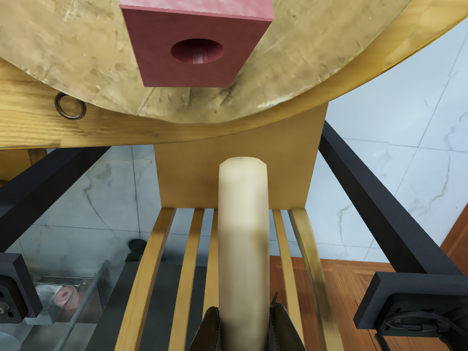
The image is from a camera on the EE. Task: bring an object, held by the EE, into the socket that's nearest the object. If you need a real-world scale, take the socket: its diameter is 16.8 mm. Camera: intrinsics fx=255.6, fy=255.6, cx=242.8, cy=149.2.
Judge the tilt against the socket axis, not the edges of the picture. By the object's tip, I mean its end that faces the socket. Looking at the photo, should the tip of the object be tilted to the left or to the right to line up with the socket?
To the left.
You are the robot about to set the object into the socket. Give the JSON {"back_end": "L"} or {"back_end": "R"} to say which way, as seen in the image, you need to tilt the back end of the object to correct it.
{"back_end": "R"}
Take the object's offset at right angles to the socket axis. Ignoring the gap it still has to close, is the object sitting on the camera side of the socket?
Yes
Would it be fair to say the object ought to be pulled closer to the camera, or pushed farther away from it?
pushed
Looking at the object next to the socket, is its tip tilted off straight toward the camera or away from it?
Its tip is tilted off toward the camera.
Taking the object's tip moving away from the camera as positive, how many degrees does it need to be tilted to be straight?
14°
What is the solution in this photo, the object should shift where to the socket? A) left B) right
A
